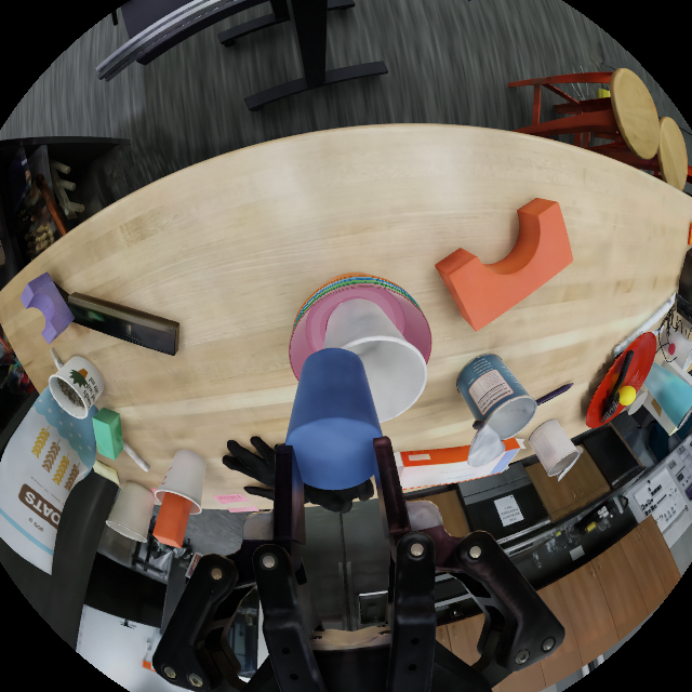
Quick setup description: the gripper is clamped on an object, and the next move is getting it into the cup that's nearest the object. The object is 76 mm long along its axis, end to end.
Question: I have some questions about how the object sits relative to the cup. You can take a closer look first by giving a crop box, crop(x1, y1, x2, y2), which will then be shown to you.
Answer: crop(160, 250, 460, 550)
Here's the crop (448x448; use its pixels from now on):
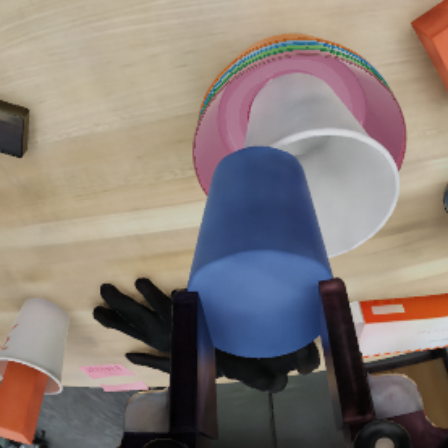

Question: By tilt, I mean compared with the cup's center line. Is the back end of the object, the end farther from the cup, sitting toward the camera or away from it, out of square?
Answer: Toward the camera

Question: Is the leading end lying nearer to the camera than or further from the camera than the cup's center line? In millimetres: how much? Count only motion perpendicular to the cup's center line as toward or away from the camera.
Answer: nearer, 21 mm

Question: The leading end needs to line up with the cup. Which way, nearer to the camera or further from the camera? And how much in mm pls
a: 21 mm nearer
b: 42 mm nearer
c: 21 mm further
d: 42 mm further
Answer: c

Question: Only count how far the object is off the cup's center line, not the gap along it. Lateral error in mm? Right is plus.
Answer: -23 mm

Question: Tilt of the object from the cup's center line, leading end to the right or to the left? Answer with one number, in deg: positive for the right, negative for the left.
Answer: -1.1

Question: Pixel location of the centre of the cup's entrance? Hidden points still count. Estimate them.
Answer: (316, 205)

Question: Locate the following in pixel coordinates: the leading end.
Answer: (259, 187)

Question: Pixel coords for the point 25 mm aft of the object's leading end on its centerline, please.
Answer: (261, 216)

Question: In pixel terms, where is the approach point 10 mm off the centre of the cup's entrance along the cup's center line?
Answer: (319, 219)

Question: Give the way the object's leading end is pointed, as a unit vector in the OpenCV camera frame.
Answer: [-0.07, -0.33, 0.94]

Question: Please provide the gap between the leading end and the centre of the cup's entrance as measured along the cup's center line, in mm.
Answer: 6 mm

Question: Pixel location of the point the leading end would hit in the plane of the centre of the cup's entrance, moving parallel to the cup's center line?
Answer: (258, 178)
